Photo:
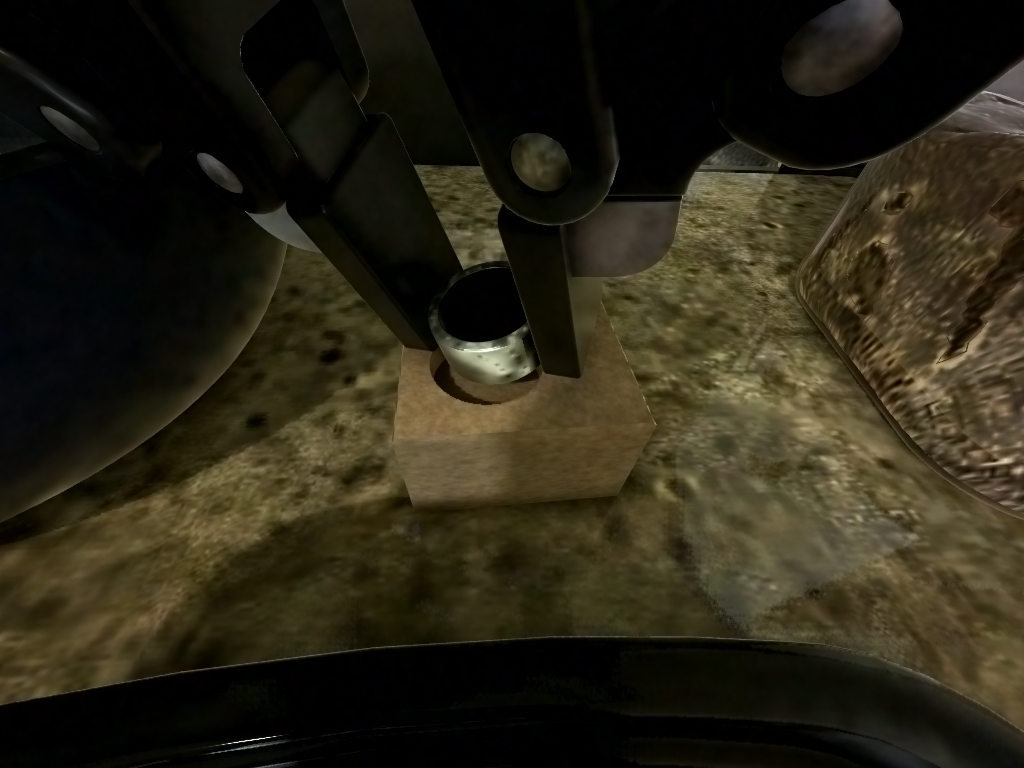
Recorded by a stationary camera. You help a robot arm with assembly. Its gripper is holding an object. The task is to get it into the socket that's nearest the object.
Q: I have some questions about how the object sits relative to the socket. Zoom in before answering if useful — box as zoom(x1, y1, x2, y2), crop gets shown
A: zoom(390, 270, 610, 490)
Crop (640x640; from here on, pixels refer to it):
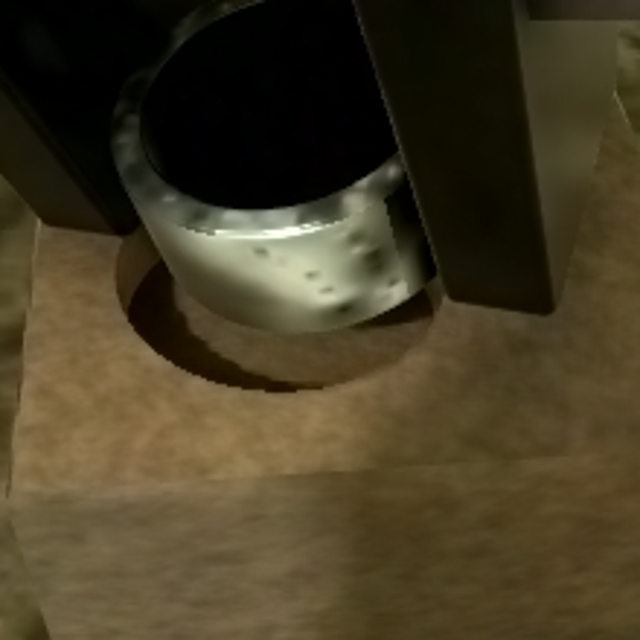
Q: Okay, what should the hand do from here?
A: Tilt the object's rear end 14 deg right and 8 deg away from the camera, pivoting on its lower end. Shift the object 3 mm left and 2 mm toward the camera. Then guide it straight in.
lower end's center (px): [317, 199]
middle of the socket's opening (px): [282, 263]
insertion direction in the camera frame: [-0.05, 0.67, 0.74]
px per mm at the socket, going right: 13.4
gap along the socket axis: 5 mm
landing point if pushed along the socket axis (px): [316, 244]
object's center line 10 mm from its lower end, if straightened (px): [321, 85]
